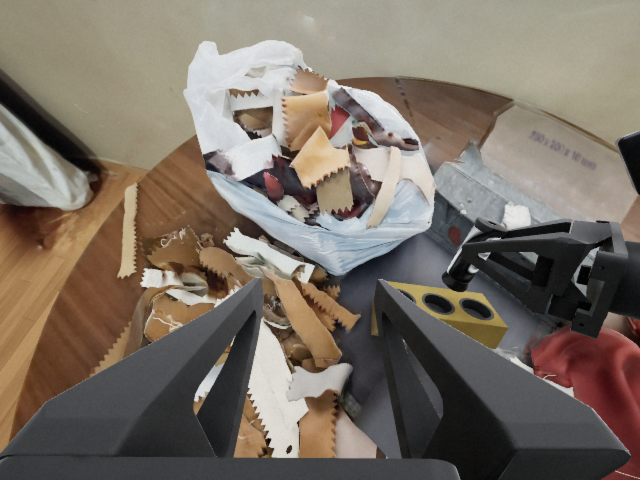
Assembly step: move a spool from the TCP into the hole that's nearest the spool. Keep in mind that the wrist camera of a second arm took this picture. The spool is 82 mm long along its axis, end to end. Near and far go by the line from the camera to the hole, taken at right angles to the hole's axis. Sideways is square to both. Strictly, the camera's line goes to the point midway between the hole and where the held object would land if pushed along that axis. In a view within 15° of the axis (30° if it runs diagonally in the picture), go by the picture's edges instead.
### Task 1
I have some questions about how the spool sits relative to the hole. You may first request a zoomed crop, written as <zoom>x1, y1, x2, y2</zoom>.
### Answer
<zoom>380, 200, 520, 340</zoom>
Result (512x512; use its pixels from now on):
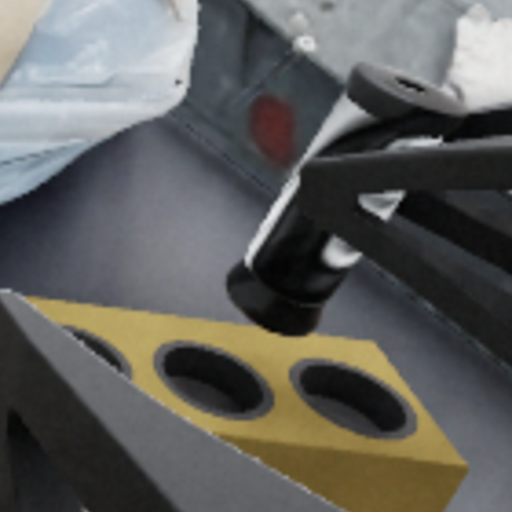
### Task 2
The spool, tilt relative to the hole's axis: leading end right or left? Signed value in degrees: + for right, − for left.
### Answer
-8
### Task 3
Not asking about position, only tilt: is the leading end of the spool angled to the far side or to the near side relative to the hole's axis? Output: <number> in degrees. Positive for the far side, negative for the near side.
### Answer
2
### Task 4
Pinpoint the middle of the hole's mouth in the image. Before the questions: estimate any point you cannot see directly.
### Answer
(211, 378)
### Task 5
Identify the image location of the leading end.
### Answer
(267, 306)
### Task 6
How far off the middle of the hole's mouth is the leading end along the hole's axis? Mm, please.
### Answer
31 mm
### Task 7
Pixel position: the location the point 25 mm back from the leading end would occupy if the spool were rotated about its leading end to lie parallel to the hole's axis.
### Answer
(295, 240)
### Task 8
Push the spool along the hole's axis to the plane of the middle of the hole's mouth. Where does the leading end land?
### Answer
(236, 381)
